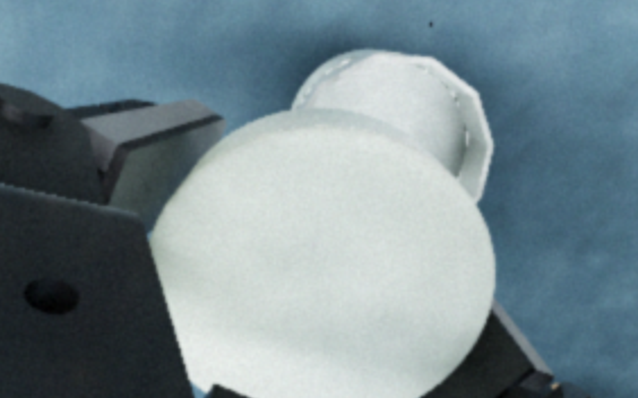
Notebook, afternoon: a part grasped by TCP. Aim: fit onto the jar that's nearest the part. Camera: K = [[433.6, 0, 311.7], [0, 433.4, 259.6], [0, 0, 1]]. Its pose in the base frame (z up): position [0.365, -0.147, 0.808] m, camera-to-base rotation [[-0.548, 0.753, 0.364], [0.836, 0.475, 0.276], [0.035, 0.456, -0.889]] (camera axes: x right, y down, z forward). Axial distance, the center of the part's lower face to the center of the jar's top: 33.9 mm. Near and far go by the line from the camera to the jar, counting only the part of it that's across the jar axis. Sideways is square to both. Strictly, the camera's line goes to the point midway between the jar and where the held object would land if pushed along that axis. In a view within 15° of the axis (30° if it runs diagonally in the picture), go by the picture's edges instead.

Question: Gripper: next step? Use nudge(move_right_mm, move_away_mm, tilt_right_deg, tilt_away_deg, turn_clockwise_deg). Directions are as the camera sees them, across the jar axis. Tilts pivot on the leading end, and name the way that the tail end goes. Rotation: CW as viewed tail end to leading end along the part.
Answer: nudge(20.8, 0.1, 1, -1, 0)
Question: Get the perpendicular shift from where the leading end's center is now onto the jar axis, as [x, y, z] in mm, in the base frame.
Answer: [-17.0, 12.0, 0.0]
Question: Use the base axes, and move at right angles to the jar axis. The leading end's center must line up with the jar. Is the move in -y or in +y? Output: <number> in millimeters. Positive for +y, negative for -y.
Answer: 12.0
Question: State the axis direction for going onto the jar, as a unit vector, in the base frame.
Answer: [0.00, 0.00, -1.00]
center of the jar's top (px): (388,167)
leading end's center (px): (317,257)
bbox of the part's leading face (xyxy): [171, 106, 461, 368]
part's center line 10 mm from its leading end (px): (319,286)
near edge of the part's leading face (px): (255,119)
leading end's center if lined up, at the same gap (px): (424,218)
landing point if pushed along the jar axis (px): (311,198)
